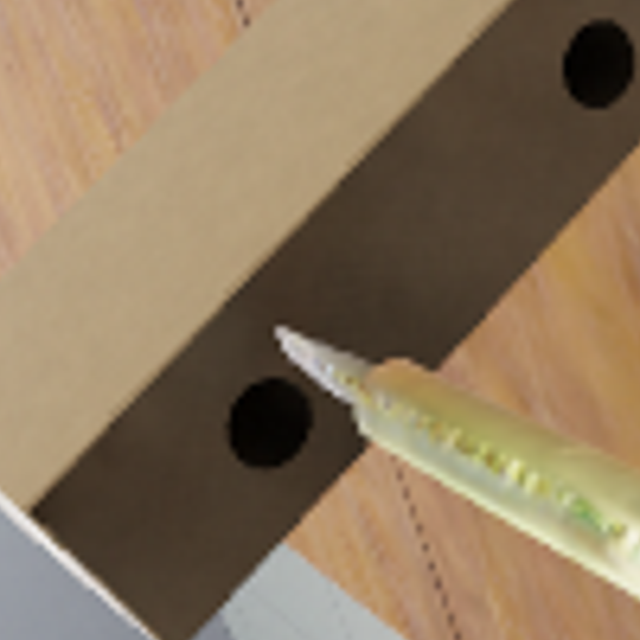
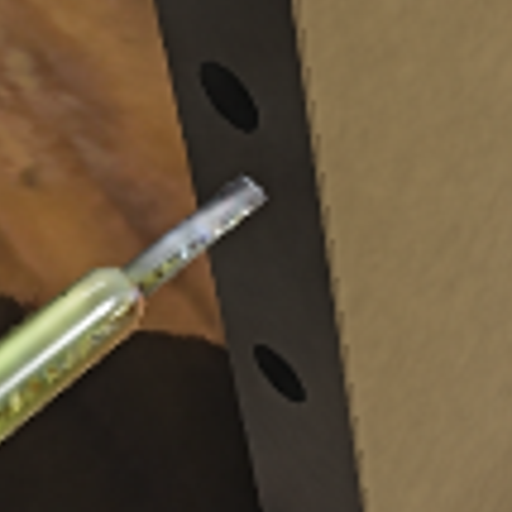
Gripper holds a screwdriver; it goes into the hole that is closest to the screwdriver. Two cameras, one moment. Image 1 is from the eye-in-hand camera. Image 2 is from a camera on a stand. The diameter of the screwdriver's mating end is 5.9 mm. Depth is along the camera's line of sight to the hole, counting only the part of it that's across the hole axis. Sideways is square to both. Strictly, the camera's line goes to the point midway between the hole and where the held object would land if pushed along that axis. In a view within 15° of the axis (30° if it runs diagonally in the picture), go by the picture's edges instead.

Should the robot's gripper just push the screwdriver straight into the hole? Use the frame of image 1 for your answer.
Not yet. Shift the screwdriver 5.8 mm toward the bottom of the picture and 4.2 mm further from the camera. Then guide it straight in.
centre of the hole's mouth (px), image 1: (269, 423)
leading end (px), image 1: (285, 343)
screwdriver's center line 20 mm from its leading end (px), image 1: (428, 420)
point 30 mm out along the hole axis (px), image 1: (492, 551)
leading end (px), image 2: (254, 186)
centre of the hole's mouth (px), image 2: (228, 96)
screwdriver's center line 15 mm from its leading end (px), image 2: (117, 295)
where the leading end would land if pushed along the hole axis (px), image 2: (281, 164)
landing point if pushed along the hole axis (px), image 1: (265, 332)

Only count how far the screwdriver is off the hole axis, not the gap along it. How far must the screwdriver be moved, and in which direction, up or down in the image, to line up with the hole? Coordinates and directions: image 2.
7.1 mm up

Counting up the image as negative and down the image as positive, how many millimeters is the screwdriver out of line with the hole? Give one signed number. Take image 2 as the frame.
+7.1 mm

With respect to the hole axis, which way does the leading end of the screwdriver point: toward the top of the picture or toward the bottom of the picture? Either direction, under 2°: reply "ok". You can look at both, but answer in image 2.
ok
